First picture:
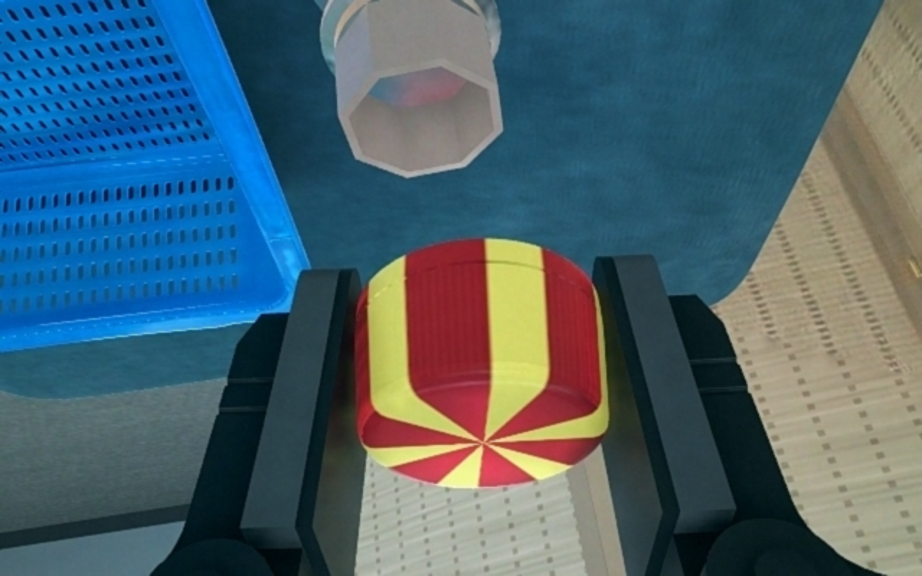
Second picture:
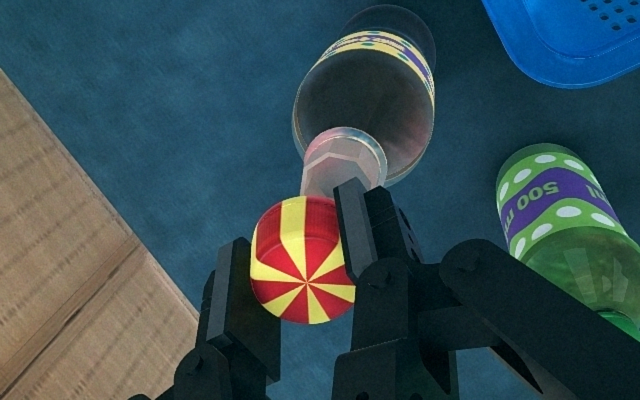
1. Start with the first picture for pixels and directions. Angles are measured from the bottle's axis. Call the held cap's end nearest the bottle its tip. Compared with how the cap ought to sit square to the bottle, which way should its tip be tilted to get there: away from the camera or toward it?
Toward it
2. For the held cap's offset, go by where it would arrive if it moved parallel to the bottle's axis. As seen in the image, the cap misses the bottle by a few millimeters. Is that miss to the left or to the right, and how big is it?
To the right, 4 mm
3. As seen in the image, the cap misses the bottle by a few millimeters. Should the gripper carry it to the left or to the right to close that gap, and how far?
To the left, 4 mm
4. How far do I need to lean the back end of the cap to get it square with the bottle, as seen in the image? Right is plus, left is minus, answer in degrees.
5°
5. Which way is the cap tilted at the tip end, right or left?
Right
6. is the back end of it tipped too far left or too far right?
left
